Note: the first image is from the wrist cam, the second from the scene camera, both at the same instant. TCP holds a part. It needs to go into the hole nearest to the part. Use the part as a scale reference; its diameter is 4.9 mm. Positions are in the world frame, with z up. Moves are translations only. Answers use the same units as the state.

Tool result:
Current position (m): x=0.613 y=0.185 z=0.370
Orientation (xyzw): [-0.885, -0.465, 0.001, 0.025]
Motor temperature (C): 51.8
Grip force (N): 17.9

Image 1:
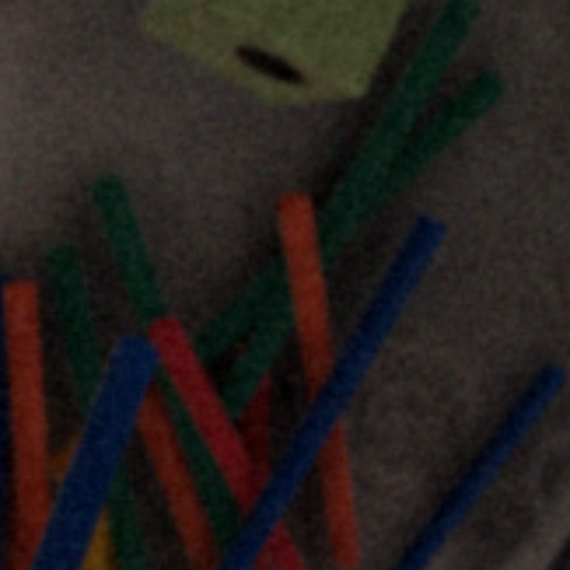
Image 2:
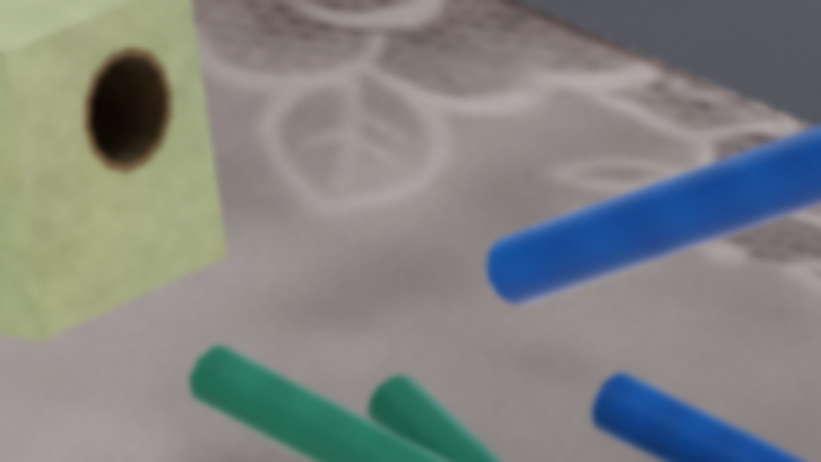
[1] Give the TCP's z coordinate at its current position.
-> 0.370 m
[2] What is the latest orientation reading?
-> [-0.885, -0.465, 0.001, 0.025]
